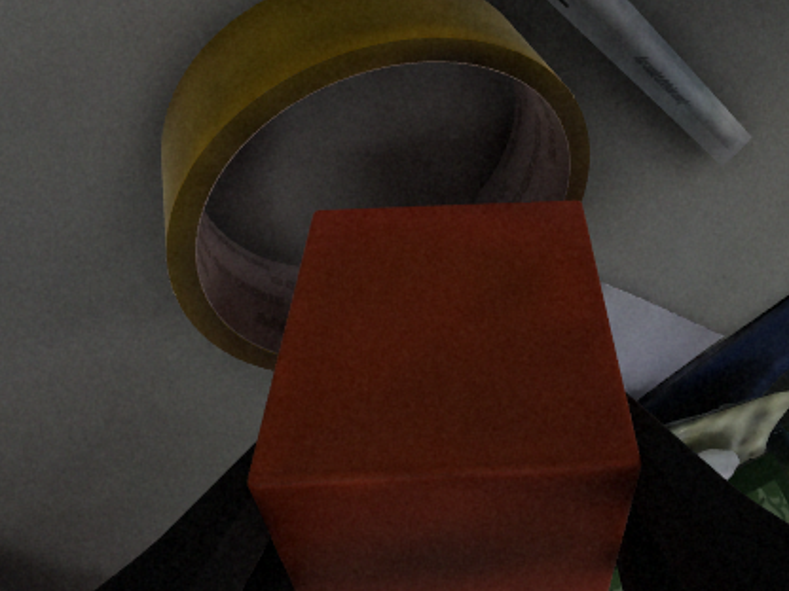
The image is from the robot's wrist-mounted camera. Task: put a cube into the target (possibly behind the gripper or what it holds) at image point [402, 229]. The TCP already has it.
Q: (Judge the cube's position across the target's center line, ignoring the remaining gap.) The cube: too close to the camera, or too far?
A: Too far
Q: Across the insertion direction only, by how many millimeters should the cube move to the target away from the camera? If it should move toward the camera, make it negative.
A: -11.6 mm
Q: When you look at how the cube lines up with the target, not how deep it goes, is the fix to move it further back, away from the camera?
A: No
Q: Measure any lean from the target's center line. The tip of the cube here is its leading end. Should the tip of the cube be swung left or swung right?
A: It should be swung left.
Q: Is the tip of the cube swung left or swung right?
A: It's swung right.
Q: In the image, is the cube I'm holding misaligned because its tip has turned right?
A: Yes
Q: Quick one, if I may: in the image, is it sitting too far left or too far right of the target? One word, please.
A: right
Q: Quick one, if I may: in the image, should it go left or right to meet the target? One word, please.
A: left
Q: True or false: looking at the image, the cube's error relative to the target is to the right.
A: True
